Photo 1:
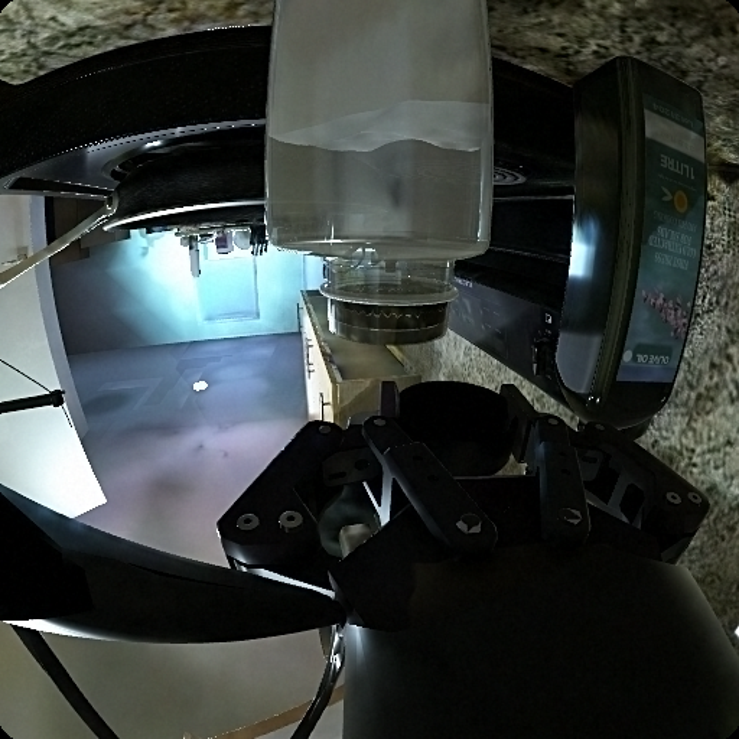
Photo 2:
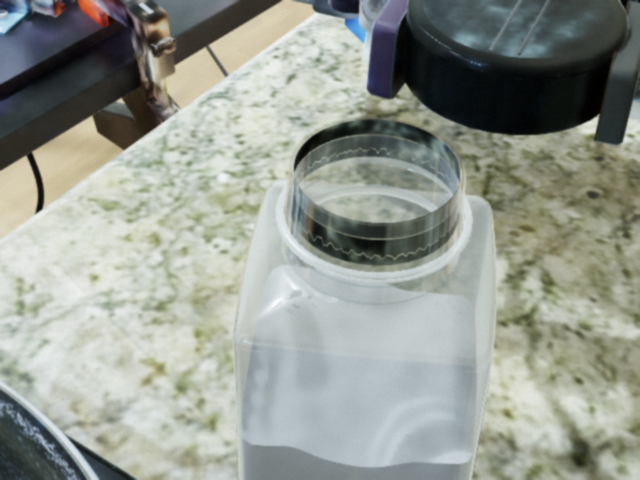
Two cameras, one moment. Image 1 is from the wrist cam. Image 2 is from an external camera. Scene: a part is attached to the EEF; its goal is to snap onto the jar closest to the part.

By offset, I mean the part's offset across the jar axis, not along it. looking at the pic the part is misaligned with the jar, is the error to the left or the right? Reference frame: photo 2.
to the right
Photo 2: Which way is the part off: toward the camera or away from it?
Away from the camera, 5 mm.
